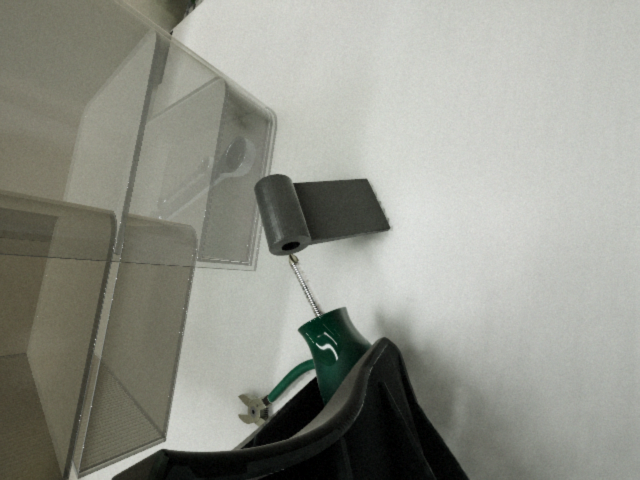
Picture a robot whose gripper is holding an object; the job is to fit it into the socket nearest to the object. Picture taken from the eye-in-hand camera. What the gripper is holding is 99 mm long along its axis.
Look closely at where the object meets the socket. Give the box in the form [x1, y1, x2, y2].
[250, 210, 350, 310]
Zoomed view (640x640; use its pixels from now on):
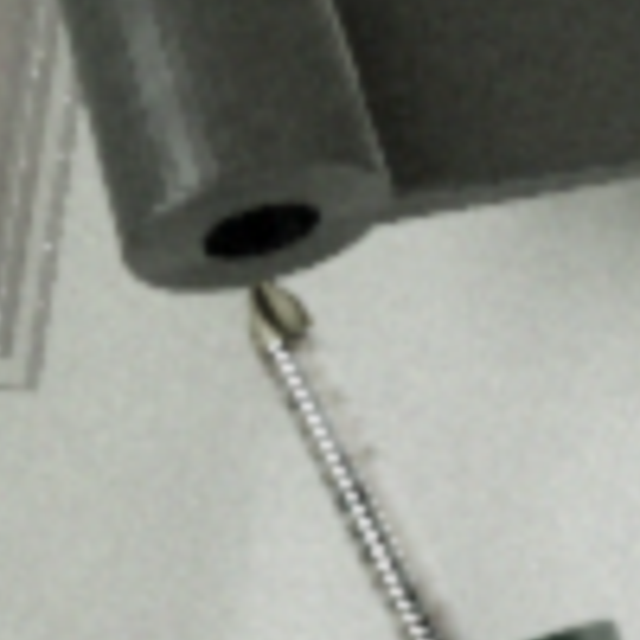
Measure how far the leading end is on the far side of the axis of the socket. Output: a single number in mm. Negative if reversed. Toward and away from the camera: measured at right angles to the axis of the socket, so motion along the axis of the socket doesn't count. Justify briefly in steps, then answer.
Leading end at x=257, y=283, socket at x=261, y=231
Gap along the axis ≈ 2.2 mm
Pushed straight in, it lands at x=251, y=262
Its miss has a component of 26.9 px away from the camera
Scale that way ≈ 4.35 px/mm
Offset = 26.9 / 4.35 = 6.2 mm
=> 6.2
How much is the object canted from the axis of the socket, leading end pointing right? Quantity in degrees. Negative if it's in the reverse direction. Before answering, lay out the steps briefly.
Leading end at x=257, y=283
30 mm back along its center line: x=401, y=578
If it were straight, that would be at x=347, y=598
The difference has a component of 57.8 px right
At about 11.76 px/mm, that's 57.8 / 11.76 = 4.9 mm
Its rear end leans asin(4.9 / 30) = 9° that way, so its leading end points left
=> -9
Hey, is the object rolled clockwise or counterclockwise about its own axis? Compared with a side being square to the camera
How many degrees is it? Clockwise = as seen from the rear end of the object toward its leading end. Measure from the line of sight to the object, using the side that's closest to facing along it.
Hard to tell from this view: probably between 52° clockwise and 8° clockwise. I'd look again from closer, or from another side.
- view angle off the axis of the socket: 66°
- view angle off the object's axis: 70°
